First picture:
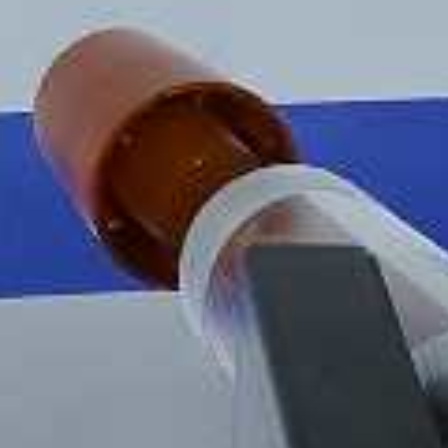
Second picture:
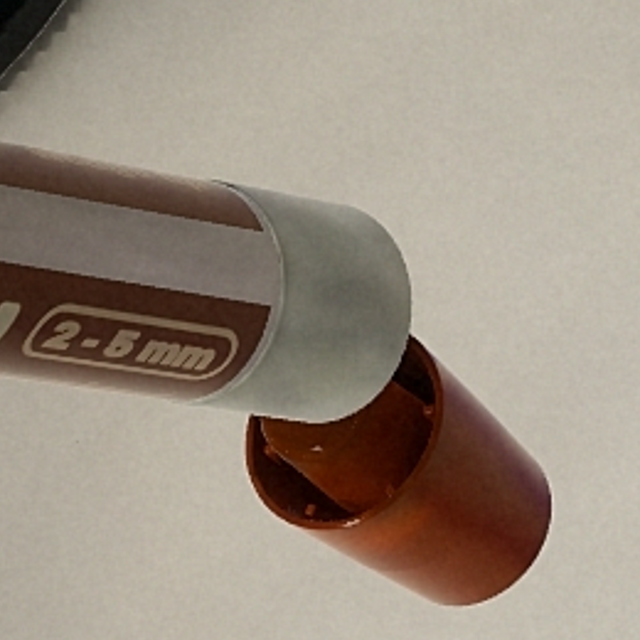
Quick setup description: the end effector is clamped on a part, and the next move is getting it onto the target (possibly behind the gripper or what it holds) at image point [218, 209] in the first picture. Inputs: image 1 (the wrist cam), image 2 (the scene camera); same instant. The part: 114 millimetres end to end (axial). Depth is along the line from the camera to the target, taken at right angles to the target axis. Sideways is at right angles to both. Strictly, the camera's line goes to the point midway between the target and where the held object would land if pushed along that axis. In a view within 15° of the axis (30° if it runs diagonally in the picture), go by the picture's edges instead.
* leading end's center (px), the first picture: [287, 273]
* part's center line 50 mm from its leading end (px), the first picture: [396, 382]
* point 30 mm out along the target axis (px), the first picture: [355, 341]
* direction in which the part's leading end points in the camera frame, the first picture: [-0.06, -0.17, 0.98]
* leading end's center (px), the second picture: [326, 313]
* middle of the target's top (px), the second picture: [310, 399]
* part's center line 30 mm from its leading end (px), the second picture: [79, 272]
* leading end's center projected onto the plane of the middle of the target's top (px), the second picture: [352, 333]
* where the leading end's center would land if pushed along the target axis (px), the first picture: [269, 255]
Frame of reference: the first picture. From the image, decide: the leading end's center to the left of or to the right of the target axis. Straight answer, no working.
right
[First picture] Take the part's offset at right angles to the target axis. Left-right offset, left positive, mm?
-4.4 mm
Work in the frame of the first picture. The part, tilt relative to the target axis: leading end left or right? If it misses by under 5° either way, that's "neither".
right
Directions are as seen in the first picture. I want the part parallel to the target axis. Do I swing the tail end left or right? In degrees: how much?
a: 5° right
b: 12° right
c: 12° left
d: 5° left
b
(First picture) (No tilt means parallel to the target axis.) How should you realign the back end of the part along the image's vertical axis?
Tilt it down
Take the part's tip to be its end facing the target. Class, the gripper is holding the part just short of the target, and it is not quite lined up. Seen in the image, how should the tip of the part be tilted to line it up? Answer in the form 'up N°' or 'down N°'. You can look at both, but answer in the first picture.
up 12°
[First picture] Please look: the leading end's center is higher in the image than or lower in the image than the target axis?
lower
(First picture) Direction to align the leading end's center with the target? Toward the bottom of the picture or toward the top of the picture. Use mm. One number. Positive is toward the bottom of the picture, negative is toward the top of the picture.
-4.4
